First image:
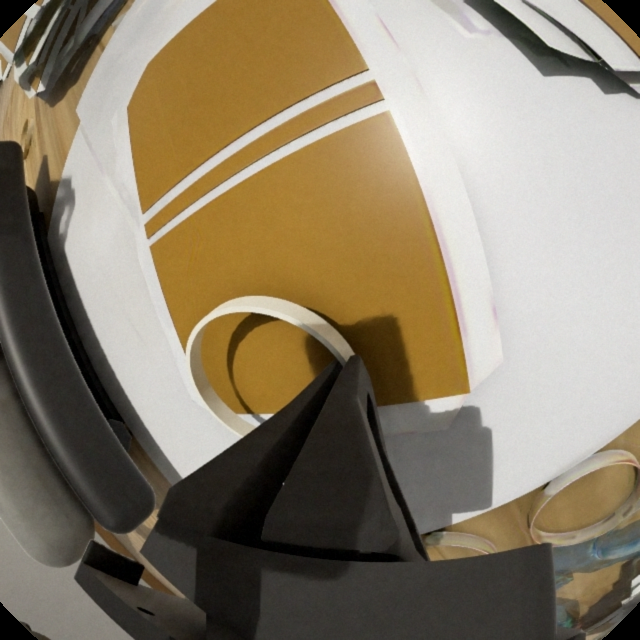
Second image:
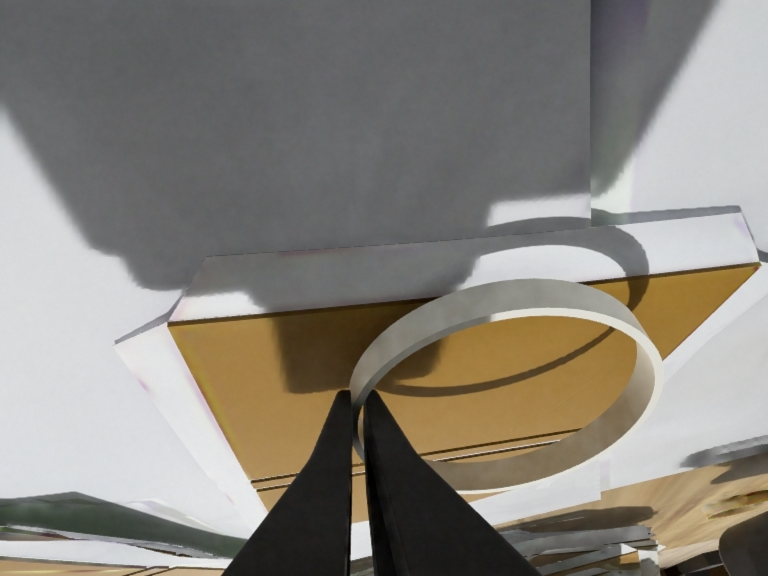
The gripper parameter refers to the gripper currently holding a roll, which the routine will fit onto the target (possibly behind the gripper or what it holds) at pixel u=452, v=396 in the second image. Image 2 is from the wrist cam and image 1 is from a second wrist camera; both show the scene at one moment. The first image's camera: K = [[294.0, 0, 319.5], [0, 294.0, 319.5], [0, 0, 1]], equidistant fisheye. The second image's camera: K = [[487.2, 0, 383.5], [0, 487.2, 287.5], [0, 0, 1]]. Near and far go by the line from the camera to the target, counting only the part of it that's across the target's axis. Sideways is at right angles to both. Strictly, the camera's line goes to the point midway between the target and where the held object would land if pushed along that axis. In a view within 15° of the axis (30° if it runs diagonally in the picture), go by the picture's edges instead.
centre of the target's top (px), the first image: (269, 303)
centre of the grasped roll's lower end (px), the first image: (273, 380)
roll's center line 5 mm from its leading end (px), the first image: (269, 387)
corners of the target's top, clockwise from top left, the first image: (146, 246), (389, 108), (472, 394), (210, 415)
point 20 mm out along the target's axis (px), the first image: (243, 314)
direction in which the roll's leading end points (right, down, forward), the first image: [0.24, -0.45, 0.86]
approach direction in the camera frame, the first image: [0.39, -0.29, 0.87]
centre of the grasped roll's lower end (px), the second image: (495, 390)
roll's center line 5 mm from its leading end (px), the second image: (499, 405)
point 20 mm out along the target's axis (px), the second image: (468, 454)
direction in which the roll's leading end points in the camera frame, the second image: [-0.08, -0.66, 0.75]
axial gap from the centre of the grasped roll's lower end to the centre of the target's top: 13.5 mm
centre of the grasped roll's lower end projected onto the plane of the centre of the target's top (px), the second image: (481, 348)
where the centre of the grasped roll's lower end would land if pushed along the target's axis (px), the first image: (287, 367)
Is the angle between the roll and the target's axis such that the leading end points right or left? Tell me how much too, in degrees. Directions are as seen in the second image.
right, 1°
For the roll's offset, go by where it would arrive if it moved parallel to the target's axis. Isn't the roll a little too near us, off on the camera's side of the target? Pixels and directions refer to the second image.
Yes
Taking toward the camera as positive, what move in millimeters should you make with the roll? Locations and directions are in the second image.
-29.8 mm
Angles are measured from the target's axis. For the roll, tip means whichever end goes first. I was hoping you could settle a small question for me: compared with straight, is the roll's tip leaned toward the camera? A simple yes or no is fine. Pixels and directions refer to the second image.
No
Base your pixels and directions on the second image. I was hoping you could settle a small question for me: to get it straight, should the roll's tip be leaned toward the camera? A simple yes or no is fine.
Yes
